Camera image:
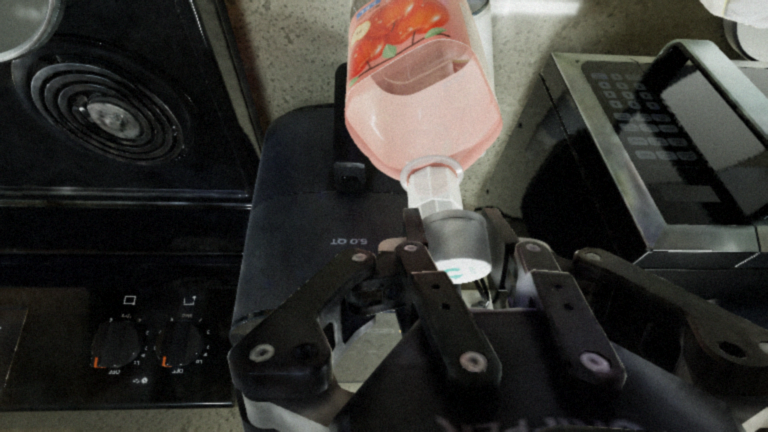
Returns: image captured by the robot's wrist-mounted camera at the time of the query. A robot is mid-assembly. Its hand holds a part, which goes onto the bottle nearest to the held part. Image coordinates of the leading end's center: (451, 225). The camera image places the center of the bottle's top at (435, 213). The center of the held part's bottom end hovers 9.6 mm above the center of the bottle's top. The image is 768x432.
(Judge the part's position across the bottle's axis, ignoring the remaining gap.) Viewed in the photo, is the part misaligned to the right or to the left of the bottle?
Right
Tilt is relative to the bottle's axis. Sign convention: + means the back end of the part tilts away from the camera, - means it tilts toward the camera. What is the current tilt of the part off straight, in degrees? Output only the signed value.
+3.5
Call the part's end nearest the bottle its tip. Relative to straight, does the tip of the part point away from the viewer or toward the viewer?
toward
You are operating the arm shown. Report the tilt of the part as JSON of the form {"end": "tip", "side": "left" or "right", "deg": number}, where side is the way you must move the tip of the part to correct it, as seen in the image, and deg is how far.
{"end": "tip", "side": "left", "deg": 1.8}
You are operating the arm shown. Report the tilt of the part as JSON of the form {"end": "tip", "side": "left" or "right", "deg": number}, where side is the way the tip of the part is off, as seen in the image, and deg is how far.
{"end": "tip", "side": "right", "deg": 1.8}
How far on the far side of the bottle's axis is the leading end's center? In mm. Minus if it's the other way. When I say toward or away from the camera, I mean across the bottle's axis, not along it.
-2.4
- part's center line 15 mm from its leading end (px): (454, 255)
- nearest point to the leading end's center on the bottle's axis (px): (437, 230)
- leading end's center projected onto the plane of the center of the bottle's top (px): (448, 209)
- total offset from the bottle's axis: 6.9 mm
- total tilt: 4.0 degrees
